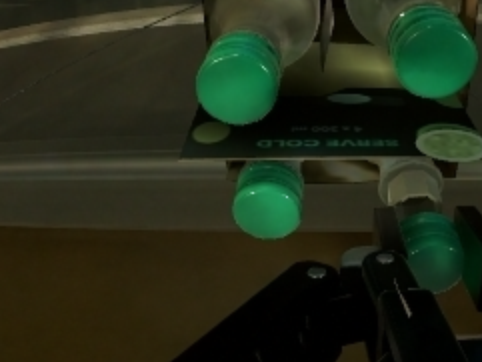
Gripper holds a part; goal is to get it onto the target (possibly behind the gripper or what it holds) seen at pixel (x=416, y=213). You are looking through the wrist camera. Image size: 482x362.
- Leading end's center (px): (422, 238)
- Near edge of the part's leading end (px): (417, 212)
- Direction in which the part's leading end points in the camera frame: [-0.03, -0.60, 0.80]
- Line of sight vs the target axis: 44°
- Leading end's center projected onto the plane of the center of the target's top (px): (419, 221)

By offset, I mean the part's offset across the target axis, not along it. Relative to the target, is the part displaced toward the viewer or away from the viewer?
Away from the viewer

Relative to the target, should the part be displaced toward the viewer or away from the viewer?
Toward the viewer
